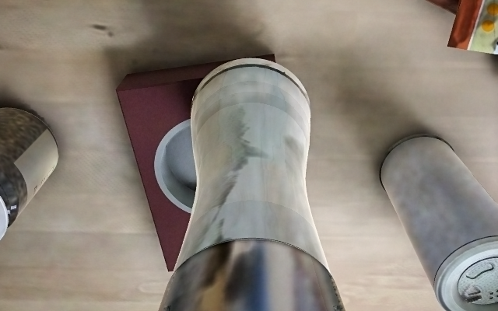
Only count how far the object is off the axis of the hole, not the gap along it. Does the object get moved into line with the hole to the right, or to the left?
left

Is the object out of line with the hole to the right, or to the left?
right

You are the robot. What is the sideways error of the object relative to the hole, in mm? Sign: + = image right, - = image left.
+18.2 mm

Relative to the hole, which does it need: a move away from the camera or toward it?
away

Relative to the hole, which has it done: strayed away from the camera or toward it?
toward

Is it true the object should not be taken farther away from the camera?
No
